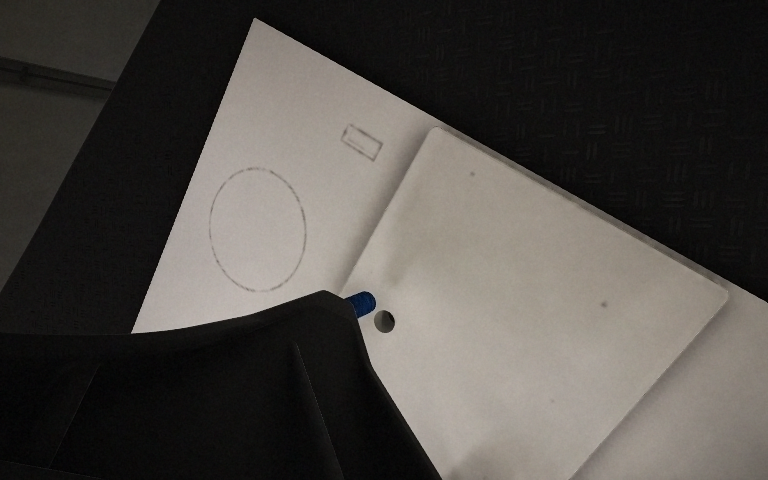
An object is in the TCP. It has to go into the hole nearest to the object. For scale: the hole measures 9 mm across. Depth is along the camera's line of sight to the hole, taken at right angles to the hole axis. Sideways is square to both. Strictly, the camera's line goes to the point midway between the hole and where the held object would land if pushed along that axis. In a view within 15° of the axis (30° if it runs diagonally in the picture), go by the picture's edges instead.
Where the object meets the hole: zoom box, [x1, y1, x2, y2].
[320, 220, 450, 350]
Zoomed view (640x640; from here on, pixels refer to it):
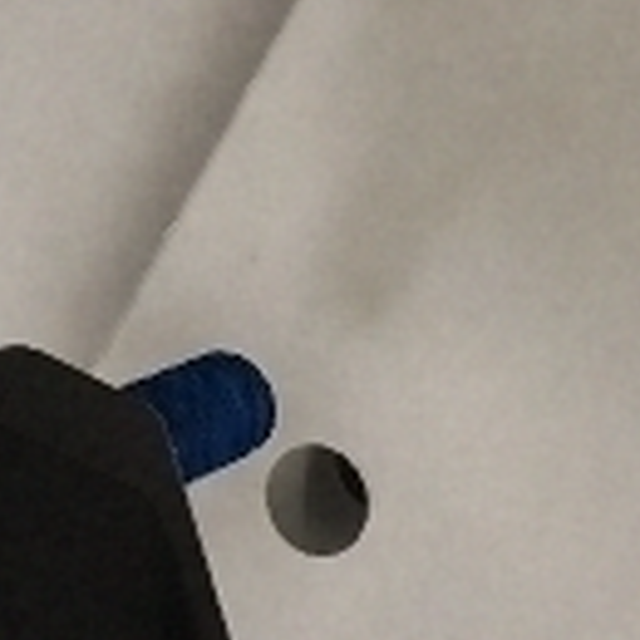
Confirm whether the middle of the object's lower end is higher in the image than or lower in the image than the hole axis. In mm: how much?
Higher, 9.7 mm
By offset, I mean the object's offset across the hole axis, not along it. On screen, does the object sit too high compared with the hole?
Yes
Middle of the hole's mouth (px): [315, 500]
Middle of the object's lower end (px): [228, 403]
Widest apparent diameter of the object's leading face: 110 px
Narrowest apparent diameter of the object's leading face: 90 px
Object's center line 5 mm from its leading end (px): [193, 419]
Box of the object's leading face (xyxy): [183, 350, 275, 457]
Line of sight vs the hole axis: 29°
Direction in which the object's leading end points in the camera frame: [0.48, -0.10, 0.87]
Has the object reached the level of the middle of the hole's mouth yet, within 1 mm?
No
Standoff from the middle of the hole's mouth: 12.2 mm
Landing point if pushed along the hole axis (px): [298, 372]
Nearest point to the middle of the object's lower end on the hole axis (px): [247, 540]
